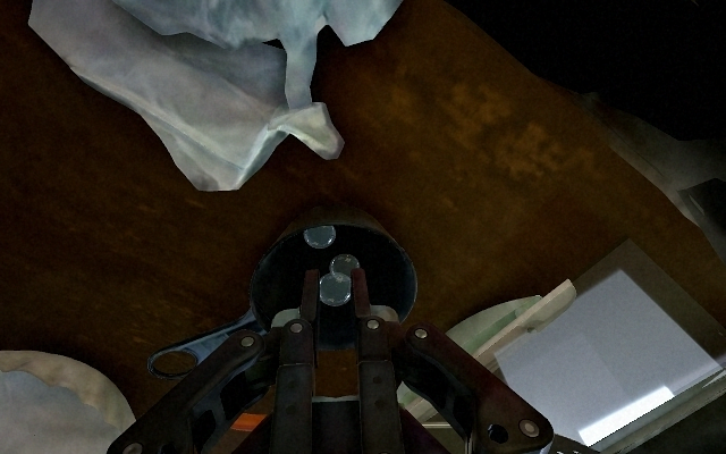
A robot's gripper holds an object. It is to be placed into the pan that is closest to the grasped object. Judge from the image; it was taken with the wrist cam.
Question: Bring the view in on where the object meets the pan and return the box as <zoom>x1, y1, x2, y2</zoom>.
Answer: <zoom>200, 160, 470, 430</zoom>
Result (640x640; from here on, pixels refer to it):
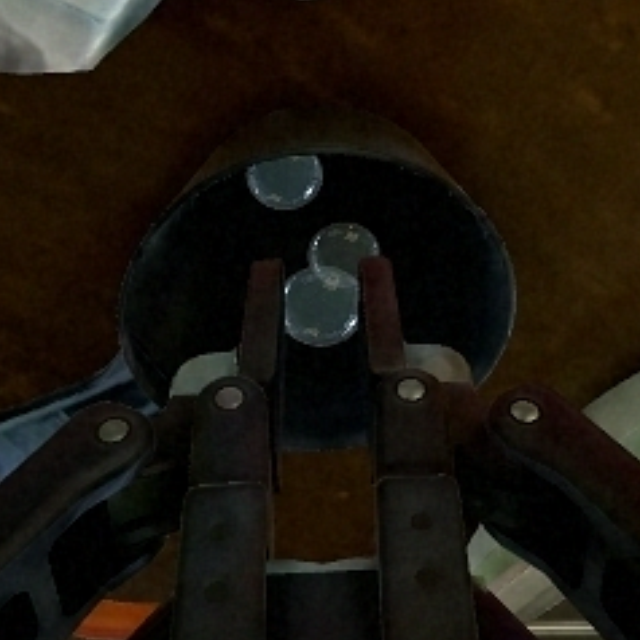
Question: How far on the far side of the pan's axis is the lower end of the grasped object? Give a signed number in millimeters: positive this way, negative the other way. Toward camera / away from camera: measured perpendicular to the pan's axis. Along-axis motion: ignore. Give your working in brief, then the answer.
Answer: Leading end at (321, 296), pan at (318, 315)
Gap along the axis ≈ 6.0 mm
Pushed straight in, it lands at (321, 279)
Its miss has a component of 35.9 px to the near side
Scale that way ≈ 3.55 px/mm
Offset = 35.9 / 3.55 = 10.1 mm
Answer: -10.1
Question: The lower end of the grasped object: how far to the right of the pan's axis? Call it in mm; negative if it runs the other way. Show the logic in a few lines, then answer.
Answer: Leading end at (321, 296), pan at (318, 315)
Gap along the axis ≈ 6.0 mm
Pushed straight in, it lands at (321, 279)
Its miss has a component of 2.8 px right
Scale that way ≈ 4.47 px/mm
Offset = 2.8 / 4.47 = 0.6 mm
Answer: +0.6
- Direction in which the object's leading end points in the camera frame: [-0.07, -0.46, 0.88]
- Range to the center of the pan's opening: 21.5 cm
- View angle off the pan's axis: 39°
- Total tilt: 2°
